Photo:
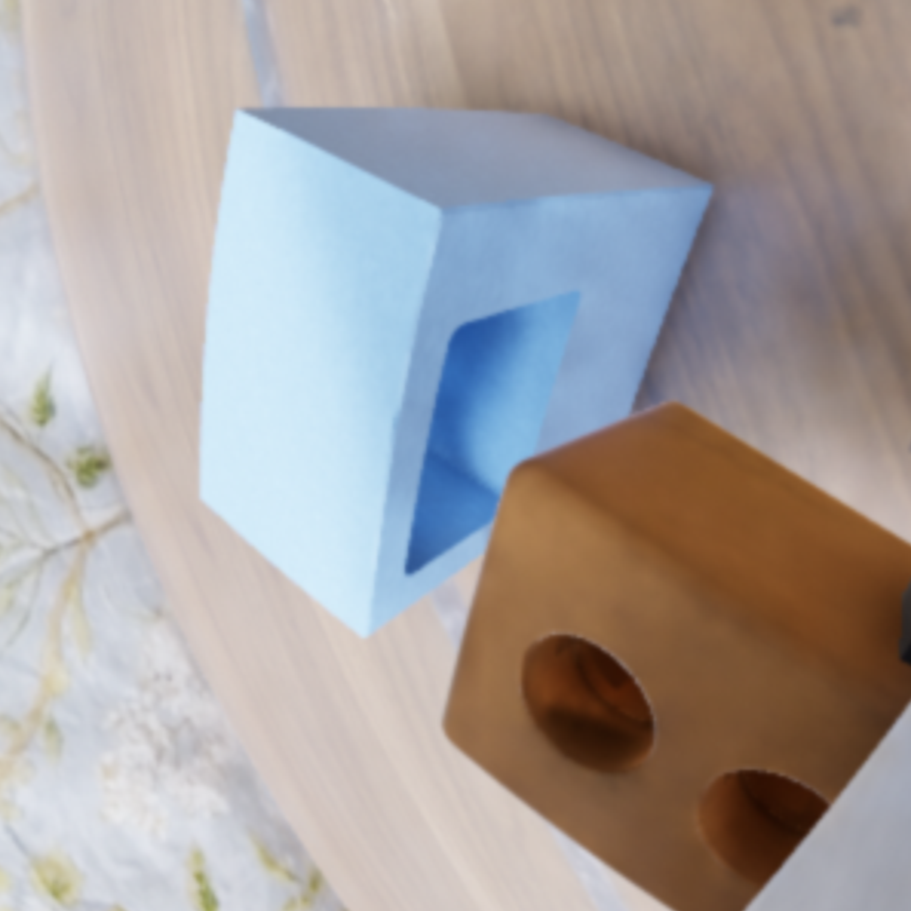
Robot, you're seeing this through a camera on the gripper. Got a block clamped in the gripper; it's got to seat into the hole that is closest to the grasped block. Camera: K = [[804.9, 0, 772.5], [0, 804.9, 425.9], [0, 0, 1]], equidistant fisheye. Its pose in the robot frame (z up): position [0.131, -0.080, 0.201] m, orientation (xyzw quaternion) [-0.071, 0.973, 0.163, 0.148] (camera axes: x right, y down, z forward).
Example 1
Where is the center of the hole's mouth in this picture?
(491, 431)
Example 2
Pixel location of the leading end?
(545, 562)
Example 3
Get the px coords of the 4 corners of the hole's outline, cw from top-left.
(452, 327), (584, 287), (520, 502), (402, 580)
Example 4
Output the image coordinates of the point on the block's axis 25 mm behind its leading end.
(677, 657)
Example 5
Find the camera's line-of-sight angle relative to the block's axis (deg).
69
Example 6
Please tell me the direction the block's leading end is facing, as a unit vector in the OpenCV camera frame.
[-0.83, -0.51, 0.22]
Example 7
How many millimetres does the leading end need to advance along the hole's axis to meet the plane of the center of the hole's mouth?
35.3 mm
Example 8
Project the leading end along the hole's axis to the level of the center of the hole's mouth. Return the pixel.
(381, 453)
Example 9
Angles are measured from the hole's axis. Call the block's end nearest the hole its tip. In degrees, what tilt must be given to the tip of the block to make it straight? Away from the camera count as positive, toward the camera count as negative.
-3°
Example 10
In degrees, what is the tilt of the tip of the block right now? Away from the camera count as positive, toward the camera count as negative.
+3°
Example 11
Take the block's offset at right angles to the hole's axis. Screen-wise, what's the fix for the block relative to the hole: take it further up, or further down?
Take it further up on the screen.
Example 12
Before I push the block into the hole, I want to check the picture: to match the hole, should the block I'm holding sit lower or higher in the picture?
higher
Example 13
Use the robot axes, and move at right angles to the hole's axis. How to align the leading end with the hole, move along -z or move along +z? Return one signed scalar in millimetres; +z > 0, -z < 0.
-34.5
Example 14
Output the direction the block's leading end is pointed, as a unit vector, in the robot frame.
[0.94, -0.32, -0.09]
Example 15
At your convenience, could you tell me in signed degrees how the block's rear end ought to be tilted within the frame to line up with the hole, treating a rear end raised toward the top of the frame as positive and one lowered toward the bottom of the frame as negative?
+4°
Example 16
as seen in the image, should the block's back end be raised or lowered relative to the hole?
it should be raised.
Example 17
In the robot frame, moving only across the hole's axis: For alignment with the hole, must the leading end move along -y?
no
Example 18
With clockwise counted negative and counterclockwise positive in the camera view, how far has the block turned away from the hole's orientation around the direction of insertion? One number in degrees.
-2°
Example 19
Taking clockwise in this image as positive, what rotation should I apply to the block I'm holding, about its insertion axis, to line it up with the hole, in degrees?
-2°
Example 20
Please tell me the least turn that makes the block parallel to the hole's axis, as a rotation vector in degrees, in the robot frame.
[-2, -5, 1]
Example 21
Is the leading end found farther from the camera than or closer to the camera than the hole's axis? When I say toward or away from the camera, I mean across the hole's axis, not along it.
closer
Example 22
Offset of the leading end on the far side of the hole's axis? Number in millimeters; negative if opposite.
-32.3
